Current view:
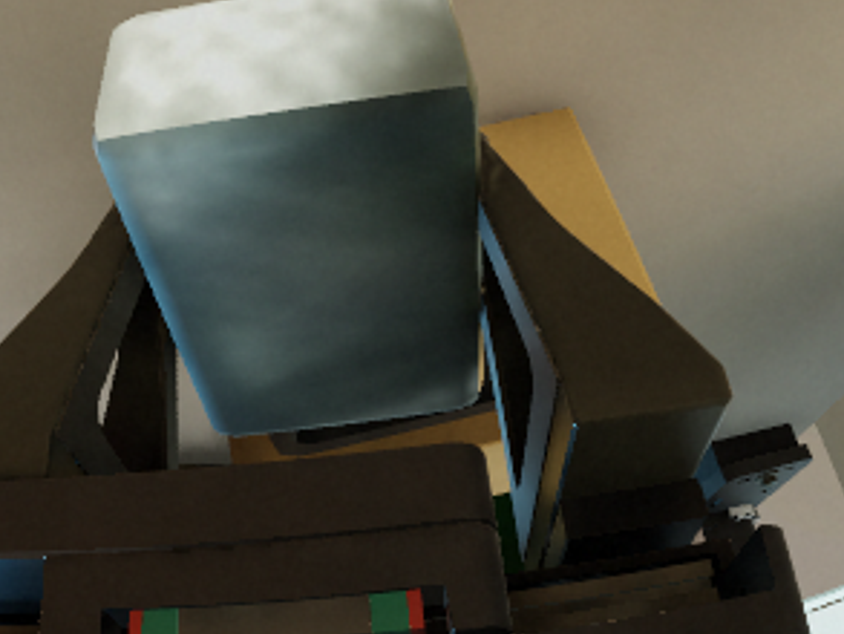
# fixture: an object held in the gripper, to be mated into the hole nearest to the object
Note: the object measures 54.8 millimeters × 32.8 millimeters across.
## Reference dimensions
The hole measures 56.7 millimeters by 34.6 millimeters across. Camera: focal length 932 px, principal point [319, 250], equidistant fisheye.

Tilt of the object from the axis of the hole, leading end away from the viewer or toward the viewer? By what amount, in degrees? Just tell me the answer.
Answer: Toward, 8.1°
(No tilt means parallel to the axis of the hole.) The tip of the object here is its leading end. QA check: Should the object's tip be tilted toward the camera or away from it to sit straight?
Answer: The tip should be tilted 8.1° away from the camera.
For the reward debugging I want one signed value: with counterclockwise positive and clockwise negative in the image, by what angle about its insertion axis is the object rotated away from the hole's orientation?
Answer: -6.5°
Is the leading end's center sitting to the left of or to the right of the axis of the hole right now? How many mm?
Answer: Left, 12.1 mm
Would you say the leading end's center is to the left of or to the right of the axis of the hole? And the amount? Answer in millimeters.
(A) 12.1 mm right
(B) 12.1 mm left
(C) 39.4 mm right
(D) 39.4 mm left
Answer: B
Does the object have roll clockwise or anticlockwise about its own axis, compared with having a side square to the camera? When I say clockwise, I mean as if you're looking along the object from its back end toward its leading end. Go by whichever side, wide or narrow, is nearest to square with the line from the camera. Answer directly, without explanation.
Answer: Clockwise
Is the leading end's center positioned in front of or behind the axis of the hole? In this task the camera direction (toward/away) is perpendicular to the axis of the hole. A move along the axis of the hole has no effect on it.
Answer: In front
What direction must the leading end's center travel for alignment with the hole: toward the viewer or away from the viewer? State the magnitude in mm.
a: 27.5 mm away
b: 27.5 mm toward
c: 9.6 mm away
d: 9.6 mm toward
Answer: c
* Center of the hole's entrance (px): [396, 352]
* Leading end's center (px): [342, 365]
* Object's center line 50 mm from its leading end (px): [306, 195]
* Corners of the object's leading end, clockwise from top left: [220, 324], [456, 292], [479, 410], [218, 442]
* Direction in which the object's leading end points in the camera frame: [0.14, 0.66, 0.74]
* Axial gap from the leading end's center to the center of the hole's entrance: 17.3 mm
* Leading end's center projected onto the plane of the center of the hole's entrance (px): [351, 399]
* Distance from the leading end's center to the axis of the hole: 15.4 mm
